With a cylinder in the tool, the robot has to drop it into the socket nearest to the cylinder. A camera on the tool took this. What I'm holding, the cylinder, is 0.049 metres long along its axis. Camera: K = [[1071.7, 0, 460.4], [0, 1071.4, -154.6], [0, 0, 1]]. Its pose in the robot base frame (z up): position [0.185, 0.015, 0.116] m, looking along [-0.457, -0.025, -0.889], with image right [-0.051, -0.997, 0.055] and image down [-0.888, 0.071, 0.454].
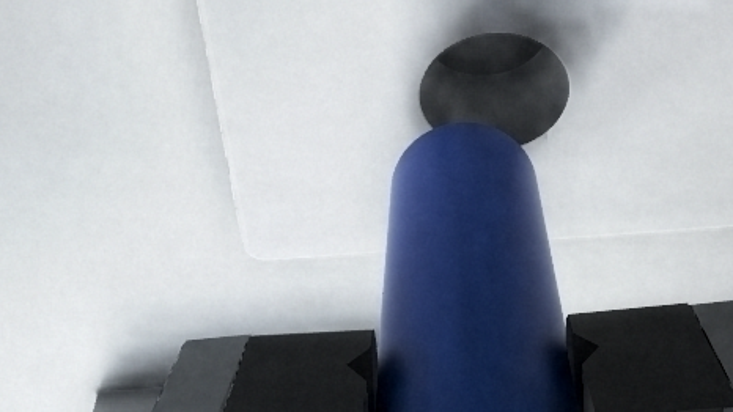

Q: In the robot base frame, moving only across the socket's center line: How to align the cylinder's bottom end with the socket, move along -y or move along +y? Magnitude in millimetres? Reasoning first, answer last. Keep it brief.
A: Move right ≈ 4.4 mm, along [0.03, -1.00, 0.00]
Move to the far side ≈ -6.7 mm, along [-1.00, -0.03, 0.00]
y: 4.4 × -1.0 + -6.7 × -0.03 = -4.2 mm
Answer: 4.2 mm -y
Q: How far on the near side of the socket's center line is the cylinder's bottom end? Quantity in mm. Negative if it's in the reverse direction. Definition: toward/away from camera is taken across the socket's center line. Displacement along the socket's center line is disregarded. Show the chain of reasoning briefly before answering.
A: Leading end at (464, 188), socket at (494, 94)
Gap along the axis ≈ 7.1 mm
Pushed straight in, it lands at (460, 143)
Its miss has a component of 45.5 px to the far side
Scale that way ≈ 6.75 px/mm
Offset = 45.5 / 6.75 = 6.7 mm
Answer: -6.7
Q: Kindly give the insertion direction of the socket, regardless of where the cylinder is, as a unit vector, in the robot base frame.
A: [0.00, 0.00, -1.00]
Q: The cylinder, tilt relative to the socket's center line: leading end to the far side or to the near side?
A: far side
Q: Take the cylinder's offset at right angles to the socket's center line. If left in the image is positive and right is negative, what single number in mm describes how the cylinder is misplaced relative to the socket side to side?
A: +4.4 mm
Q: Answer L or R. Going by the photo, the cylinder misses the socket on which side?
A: L
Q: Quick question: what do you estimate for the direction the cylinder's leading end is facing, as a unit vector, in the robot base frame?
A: [-0.29, -0.01, -0.96]
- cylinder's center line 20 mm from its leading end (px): (470, 297)
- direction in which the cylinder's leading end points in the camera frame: [-0.03, -0.18, 0.98]
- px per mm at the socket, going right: 8.8
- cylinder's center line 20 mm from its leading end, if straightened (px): (476, 346)
